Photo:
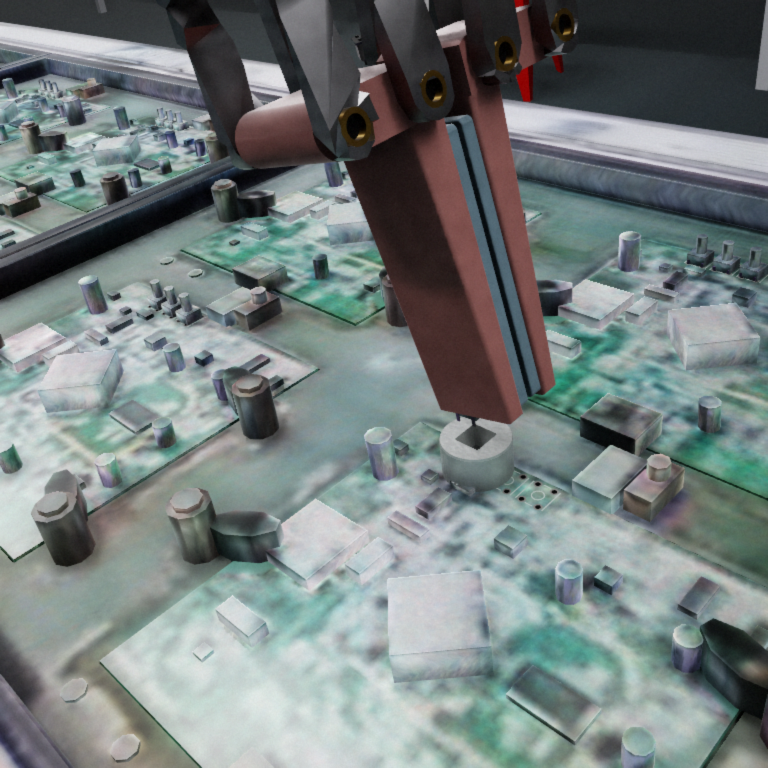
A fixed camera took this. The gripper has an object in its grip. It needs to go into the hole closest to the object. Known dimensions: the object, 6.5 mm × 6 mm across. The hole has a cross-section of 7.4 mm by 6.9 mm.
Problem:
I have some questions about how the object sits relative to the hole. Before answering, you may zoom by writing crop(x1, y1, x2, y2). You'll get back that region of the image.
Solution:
crop(430, 390, 530, 490)
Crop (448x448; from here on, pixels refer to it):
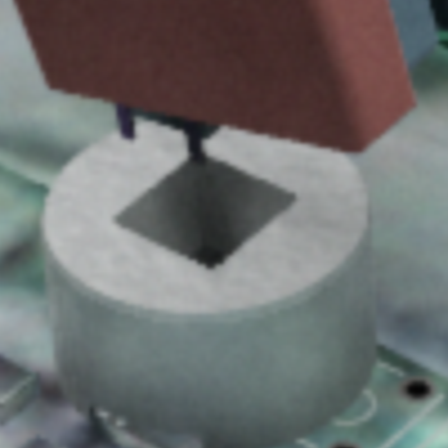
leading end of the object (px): x=200, y=117
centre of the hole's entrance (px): x=205, y=209
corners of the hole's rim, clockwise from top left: x=108, y=221, x=197, y=150, x=301, y=196, x=212, y=269
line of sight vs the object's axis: 55.2 degrees
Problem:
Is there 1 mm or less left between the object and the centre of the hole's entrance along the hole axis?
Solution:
no
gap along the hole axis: 5.9 mm
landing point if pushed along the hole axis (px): x=207, y=209
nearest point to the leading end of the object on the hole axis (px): x=198, y=117
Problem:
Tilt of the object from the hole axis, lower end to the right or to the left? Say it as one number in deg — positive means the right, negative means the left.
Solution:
4.9
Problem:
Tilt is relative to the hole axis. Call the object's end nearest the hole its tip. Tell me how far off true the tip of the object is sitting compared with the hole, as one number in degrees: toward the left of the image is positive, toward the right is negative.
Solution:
-4.9°
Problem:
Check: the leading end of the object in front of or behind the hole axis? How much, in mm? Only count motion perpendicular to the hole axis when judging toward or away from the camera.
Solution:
0.0 mm
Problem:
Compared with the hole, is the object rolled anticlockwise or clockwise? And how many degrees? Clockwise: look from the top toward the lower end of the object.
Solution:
anticlockwise, 0.8 degrees
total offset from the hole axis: 0.1 mm
